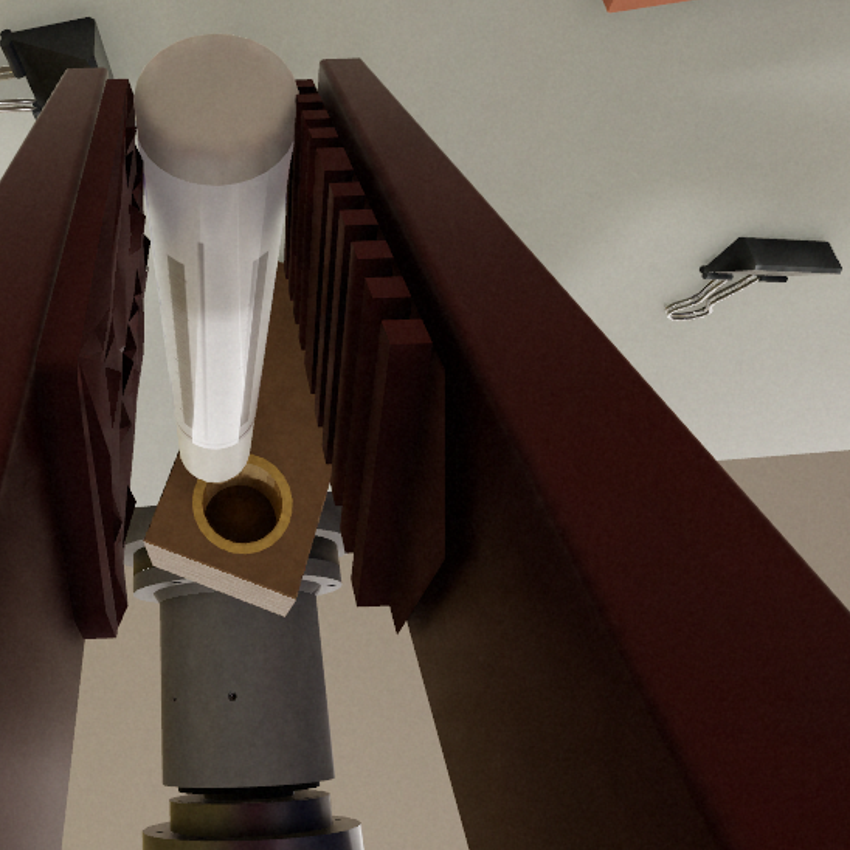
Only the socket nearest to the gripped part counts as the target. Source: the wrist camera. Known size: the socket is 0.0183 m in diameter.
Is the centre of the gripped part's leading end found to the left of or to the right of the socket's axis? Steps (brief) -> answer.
Leading end at [214, 448], socket at [242, 502]
Gap along the axis ≈ 22.9 mm
Pushed straight in, it lands at [214, 478]
Its miss has a component of 27.1 px to the left
Scale that way ≈ 4.34 px/mm
Offset = 27.1 / 4.34 = 6.2 mm
Answer: left
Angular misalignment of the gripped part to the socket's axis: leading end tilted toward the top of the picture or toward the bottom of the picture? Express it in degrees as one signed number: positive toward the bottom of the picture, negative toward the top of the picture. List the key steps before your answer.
Leading end at [214, 448]
50 mm back along its center line: [215, 350]
If it were straight, that would be at [214, 347]
The difference has a component of 3.2 px toward the bottom of the picture
At about 6.06 px/mm, that's 3.2 / 6.06 = 0.5 mm
Its rear end leans asin(0.5 / 50) = 1° that way, so its leading end points toward the top of the picture
Answer: -1
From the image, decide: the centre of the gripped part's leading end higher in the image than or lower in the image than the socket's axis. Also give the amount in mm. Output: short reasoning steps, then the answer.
Leading end at [214, 448], socket at [242, 502]
Gap along the axis ≈ 22.9 mm
Pushed straight in, it lands at [214, 478]
Its miss has a component of 23.8 px toward the top of the picture
Scale that way ≈ 4.33 px/mm
Offset = 23.8 / 4.33 = 5.5 mm
Answer: 5.5 mm higher
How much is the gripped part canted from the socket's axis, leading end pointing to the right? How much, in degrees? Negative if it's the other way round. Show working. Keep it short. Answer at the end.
Leading end at [214, 448]
50 mm back along its center line: [215, 350]
If it were straight, that would be at [214, 347]
The difference has a component of 0.8 px to the right
At about 6.65 px/mm, that's 0.8 / 6.65 = 0.1 mm
Its rear end leans asin(0.1 / 50) = 0° that way
Answer: 0
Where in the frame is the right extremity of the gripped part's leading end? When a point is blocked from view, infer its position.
[249, 448]
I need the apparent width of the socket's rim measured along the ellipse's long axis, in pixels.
82
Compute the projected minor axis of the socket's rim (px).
79
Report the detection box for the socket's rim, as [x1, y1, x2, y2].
[202, 462, 282, 543]
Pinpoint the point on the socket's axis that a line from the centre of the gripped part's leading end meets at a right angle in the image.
[245, 474]
